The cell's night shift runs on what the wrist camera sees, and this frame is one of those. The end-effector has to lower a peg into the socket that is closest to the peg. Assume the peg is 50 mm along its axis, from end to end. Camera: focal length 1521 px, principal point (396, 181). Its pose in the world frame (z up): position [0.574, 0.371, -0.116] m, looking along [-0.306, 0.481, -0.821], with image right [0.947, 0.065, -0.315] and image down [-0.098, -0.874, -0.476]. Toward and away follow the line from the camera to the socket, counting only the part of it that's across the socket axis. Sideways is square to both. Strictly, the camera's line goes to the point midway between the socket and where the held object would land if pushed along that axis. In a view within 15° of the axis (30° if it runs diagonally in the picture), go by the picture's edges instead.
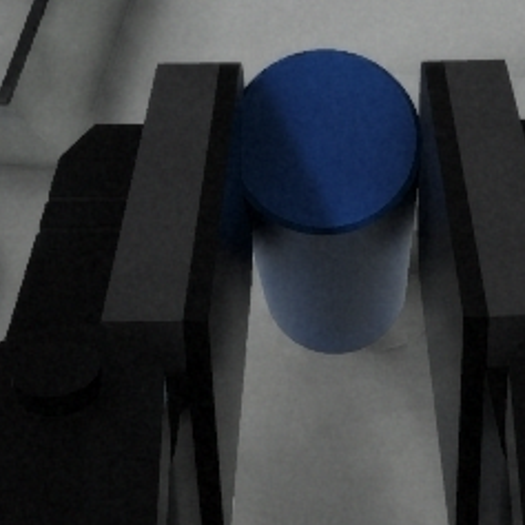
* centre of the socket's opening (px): (385, 286)
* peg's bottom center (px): (335, 284)
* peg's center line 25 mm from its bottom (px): (332, 224)
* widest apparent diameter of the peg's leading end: 142 px
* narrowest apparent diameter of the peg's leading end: 137 px
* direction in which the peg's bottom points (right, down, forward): [-0.03, 0.30, 0.95]
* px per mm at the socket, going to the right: 7.9
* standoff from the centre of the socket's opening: 19.1 mm
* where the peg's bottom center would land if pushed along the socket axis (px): (389, 349)

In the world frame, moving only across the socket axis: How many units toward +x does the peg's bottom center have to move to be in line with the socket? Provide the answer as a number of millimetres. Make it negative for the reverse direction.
-1.2

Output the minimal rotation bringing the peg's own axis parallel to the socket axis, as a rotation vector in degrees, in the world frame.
[-11, -20, 0]

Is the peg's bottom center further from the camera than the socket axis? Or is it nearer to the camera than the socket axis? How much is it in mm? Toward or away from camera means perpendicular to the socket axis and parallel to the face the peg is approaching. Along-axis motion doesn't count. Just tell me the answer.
7.6 mm nearer

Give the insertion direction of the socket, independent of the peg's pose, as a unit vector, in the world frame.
[0.00, 0.00, -1.00]

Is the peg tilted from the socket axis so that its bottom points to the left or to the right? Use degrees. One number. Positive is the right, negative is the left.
-9

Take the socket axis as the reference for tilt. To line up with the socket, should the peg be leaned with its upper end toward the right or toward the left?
Its upper end should be leaned toward the left.

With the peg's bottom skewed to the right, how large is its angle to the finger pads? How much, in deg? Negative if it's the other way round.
0

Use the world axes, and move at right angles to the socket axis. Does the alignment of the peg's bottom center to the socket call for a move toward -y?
no

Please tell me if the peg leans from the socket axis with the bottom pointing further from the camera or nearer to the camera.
further

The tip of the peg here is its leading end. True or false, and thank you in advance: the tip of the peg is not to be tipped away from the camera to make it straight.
True
